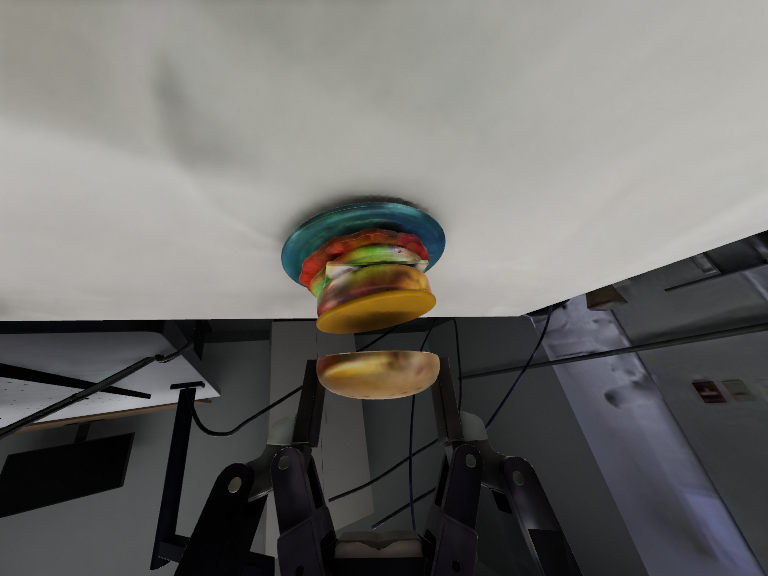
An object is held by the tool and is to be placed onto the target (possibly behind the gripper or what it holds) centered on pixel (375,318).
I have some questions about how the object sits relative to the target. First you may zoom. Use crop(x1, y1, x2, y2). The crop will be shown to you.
crop(270, 240, 490, 460)
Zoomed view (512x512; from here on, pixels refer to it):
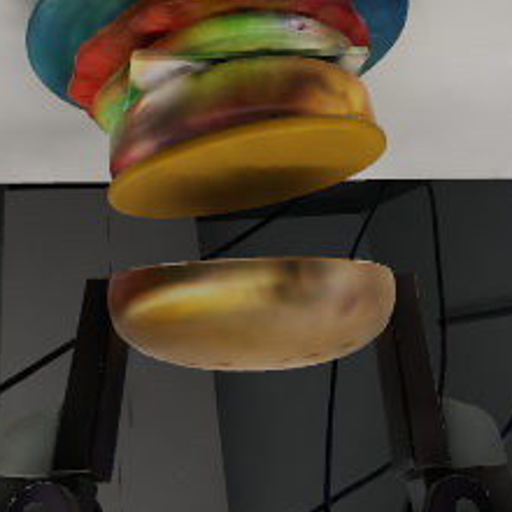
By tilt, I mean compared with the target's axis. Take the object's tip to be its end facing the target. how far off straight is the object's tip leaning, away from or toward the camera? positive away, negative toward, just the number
-1.6°
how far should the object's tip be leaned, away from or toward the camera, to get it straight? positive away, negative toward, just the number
+1.6°
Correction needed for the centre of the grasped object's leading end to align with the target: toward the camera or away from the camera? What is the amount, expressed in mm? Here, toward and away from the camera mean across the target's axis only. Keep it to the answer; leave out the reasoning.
toward, 7 mm
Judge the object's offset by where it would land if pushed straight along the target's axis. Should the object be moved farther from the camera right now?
No
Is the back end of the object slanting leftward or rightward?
It slants leftward.
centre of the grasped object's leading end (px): [253, 272]
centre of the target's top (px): [246, 183]
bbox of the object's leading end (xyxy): [112, 255, 390, 282]
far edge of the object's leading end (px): [255, 281]
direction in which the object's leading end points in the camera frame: [-0.03, -0.93, 0.37]
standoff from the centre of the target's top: 21 mm
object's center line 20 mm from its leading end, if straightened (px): [266, 360]
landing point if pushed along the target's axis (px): [241, 191]
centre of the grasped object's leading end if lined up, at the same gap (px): [259, 267]
